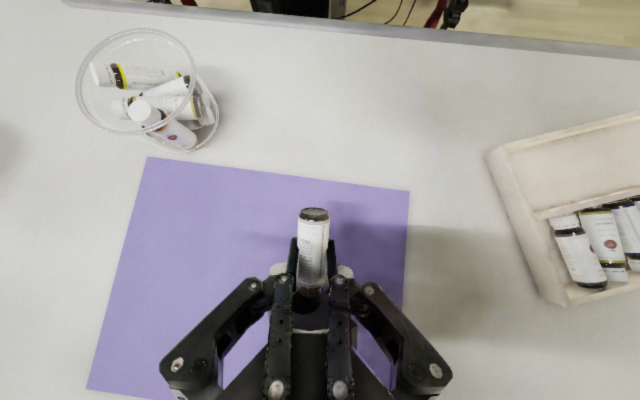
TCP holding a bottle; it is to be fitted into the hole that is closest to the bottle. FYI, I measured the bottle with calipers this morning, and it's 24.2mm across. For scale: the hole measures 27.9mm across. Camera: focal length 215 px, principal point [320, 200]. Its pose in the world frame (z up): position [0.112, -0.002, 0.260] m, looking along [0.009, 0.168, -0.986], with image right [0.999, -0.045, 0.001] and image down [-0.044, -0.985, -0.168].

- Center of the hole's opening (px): [304, 301]
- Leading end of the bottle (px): [310, 290]
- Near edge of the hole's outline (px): [305, 314]
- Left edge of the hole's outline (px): [288, 303]
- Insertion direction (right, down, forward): [0.04, 0.95, 0.31]
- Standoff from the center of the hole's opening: 11.7 mm
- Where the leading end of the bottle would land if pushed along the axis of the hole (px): [310, 301]
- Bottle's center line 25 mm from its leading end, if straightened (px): [308, 264]
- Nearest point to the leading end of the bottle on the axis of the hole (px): [304, 290]

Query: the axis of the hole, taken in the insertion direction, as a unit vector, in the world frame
[0.00, -0.88, -0.47]

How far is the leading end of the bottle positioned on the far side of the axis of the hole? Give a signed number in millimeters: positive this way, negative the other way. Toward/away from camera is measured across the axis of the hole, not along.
-0.6

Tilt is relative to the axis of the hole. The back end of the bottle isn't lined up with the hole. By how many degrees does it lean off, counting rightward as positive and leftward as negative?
+6°

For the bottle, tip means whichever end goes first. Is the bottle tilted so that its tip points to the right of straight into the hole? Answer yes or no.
no

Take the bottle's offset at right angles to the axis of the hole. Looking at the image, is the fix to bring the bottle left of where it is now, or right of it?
The fix is to bring it left.

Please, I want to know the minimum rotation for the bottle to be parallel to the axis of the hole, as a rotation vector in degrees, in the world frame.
[3, -3, 5]

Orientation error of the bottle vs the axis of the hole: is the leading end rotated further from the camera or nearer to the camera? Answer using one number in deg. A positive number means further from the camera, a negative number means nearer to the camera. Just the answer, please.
-3

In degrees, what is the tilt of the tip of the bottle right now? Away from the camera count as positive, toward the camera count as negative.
-3°
